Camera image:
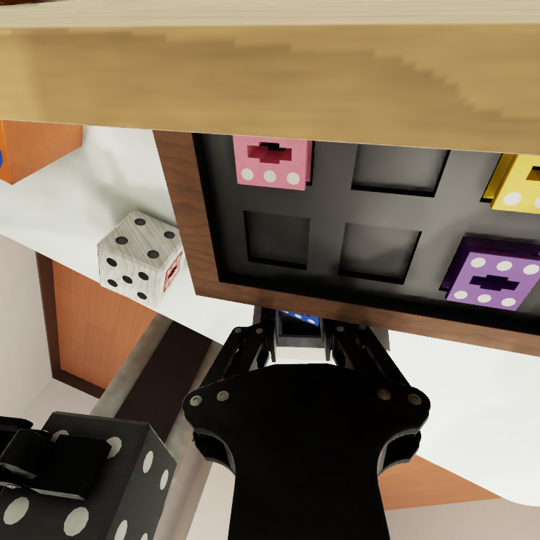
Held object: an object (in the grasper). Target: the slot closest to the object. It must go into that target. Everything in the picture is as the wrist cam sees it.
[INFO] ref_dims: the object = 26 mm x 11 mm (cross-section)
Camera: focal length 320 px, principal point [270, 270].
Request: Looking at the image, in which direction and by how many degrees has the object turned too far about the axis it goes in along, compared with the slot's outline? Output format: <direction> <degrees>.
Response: clockwise 20
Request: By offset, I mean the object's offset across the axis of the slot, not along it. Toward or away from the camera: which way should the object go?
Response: Toward the camera
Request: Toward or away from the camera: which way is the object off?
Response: Away from the camera
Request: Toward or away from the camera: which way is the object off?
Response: Away from the camera
